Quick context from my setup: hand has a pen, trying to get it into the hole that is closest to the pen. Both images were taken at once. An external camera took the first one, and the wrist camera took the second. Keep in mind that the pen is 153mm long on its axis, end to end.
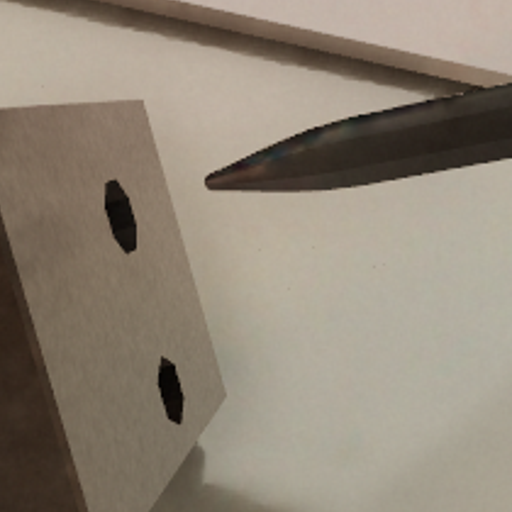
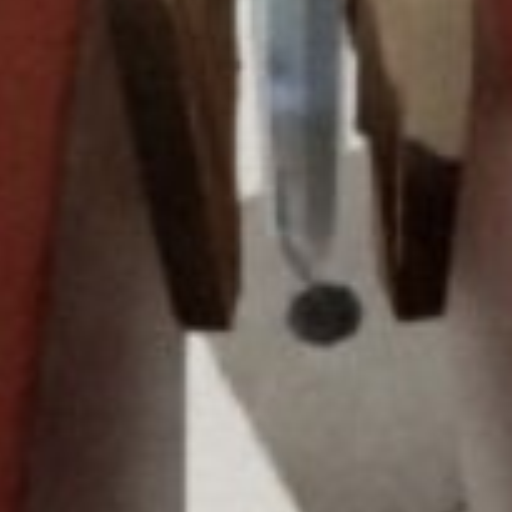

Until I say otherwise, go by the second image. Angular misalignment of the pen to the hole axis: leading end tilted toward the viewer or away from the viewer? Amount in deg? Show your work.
If it were straight, the pen would be seen about 35° from end-on
It's seen about 26° from end-on
Its rear end leans 35 - 26 = 9° toward the viewer, so its leading end points away from the viewer
=> away, 9°
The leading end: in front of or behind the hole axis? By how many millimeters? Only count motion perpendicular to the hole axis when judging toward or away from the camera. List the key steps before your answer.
The second image: leading end at [310, 280], hole at [324, 313]
The first image: leading end at [205, 183], hole at [121, 216]
Let g be the gap along the axis, d the offset away from the second image's camera, and s the offset to the right in the second image
s ≈ -0.6 mm
In the second image it looks 4.0 mm out along the axis: 0.55 g + 0.83 d = 4.0
In the first image it looks 9.9 mm out along the axis: 0.94 g + 0.33 d - 0.06 s = 9.9
Solving: g = 11.5 mm, d = -2.8 mm
=> in front, 2.8 mm
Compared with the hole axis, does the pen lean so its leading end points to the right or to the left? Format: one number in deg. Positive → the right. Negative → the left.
-5
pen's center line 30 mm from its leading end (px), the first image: [473, 126]
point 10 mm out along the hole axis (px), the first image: [201, 194]
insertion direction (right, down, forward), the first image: [-0.94, 0.25, 0.21]
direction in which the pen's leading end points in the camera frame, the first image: [-0.90, 0.19, 0.39]
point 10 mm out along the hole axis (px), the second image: [312, 267]
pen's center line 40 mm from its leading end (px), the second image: [295, 67]
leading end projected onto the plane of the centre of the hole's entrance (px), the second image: [324, 333]
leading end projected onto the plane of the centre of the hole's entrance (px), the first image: [111, 209]
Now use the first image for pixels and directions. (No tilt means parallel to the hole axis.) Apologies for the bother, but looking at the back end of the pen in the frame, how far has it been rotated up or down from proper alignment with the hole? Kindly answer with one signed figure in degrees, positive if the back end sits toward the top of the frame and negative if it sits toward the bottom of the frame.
-3°
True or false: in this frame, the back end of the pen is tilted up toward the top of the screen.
False
